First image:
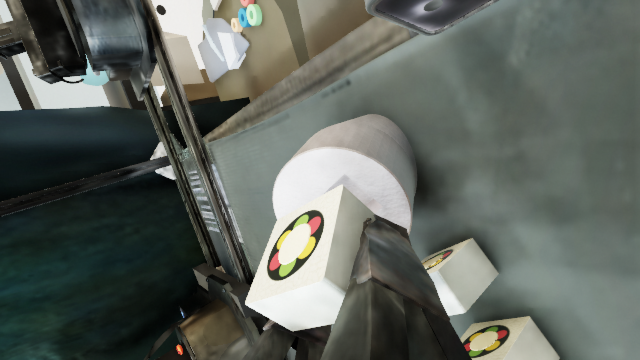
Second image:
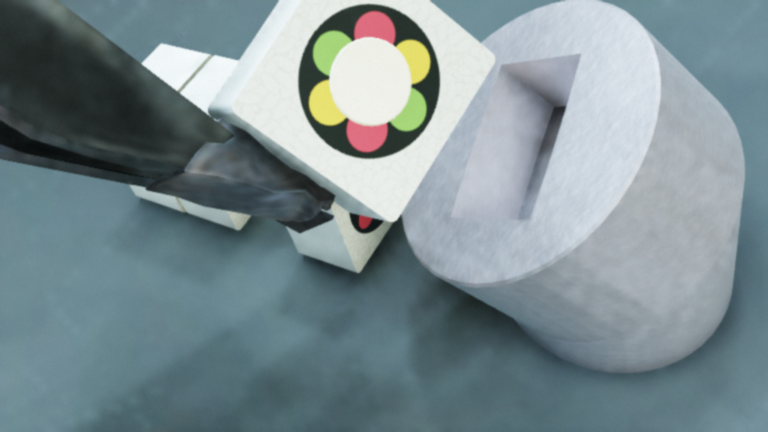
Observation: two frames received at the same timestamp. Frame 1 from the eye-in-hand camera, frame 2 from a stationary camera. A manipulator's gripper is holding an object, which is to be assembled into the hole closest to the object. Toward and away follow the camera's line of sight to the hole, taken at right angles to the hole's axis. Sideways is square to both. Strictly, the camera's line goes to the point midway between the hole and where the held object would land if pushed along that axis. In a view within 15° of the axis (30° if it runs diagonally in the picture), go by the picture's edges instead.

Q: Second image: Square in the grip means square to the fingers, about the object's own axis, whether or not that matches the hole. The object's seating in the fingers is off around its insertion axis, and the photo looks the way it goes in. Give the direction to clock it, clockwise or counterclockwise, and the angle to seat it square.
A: counterclockwise, 11°

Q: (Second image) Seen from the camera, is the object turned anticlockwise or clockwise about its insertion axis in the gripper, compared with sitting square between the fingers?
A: Clockwise

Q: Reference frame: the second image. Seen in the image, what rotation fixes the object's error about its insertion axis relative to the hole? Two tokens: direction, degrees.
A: anticlockwise 11

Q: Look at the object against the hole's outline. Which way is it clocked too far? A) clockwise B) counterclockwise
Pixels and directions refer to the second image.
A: A

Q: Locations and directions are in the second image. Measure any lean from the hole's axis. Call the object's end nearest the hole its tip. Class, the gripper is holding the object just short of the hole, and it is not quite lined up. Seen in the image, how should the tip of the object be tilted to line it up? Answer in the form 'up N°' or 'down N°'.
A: up 2°

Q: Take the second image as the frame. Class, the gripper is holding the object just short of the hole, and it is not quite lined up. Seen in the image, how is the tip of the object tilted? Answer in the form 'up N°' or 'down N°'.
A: down 2°

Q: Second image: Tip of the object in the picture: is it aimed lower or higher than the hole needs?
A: lower

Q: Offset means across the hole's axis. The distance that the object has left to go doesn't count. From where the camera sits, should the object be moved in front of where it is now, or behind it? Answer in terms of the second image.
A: behind

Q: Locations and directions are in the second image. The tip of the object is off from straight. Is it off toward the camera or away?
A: toward

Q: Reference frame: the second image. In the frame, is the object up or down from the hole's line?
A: It's down from the line in the frame.

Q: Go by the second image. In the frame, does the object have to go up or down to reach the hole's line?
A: It has to go up in the frame.
